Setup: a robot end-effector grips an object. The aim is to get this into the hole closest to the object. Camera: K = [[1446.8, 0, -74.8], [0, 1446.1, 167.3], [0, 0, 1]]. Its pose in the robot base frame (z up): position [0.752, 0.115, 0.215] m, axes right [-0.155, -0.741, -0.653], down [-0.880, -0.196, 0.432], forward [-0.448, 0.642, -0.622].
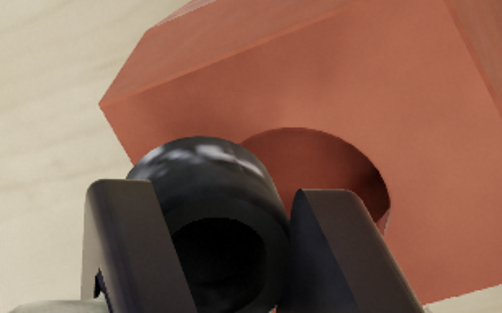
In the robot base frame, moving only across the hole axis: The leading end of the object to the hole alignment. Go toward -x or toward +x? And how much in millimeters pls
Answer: -x, 6.3 mm
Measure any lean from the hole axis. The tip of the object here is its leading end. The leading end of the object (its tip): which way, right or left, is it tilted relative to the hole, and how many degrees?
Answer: Left, 17°
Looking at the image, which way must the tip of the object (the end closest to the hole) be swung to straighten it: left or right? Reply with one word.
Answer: right
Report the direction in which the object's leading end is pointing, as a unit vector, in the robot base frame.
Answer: [-0.08, 0.63, -0.77]
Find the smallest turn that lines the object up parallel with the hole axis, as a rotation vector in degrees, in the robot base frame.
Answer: [-20, -4, -2]
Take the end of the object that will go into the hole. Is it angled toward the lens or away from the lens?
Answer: Away from the lens
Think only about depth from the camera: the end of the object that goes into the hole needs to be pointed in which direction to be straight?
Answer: Toward the camera
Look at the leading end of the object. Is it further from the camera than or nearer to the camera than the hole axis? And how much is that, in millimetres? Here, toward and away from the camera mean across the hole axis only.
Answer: nearer, 1.9 mm
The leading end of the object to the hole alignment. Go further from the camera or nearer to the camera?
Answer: further
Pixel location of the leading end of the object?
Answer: [195, 209]
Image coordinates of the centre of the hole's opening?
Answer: [299, 205]
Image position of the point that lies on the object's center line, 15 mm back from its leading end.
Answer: [211, 261]
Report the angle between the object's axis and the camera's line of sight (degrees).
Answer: 25 degrees
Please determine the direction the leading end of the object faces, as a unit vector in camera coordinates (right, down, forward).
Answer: [0.05, -0.39, 0.92]
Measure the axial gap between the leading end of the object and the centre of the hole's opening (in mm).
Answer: 13.4 mm
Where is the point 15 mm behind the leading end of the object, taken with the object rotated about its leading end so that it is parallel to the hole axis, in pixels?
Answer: [166, 271]
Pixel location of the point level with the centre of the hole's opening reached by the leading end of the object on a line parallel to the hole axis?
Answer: [218, 160]
